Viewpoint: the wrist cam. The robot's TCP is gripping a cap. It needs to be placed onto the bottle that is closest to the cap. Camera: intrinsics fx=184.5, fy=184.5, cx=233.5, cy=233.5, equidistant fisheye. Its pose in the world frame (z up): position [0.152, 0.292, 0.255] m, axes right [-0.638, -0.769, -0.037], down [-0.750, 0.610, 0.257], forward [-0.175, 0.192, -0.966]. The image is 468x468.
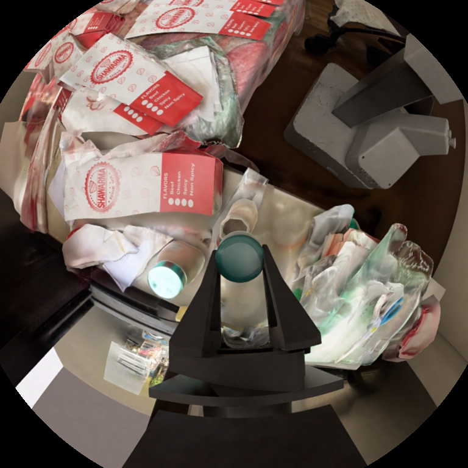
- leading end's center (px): (239, 252)
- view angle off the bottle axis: 15°
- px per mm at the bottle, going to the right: 1.1
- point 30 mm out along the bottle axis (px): (233, 241)
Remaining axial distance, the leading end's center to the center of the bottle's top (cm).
Hard to tell from nearly end-on: roughly 2.30 to 4.20 cm. A look from the side would settle it.
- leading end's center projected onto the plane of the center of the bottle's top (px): (240, 241)
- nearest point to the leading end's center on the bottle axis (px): (233, 241)
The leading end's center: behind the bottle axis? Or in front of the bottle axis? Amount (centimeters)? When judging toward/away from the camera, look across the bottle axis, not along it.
0.90 cm behind
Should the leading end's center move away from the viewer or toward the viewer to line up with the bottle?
toward
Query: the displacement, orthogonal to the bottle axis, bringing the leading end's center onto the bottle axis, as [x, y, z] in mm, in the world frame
[10.7, -1.8, 0.0]
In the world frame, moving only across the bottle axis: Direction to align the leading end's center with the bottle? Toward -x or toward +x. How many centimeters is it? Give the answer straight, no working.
1.07 cm +x
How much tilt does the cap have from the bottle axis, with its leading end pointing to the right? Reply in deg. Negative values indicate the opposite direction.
-1
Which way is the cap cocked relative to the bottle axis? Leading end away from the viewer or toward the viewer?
away
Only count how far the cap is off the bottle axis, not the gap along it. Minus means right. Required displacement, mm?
6.0 mm
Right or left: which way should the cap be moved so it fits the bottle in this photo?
left
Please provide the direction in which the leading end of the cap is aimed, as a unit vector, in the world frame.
[-0.07, 0.08, -0.99]
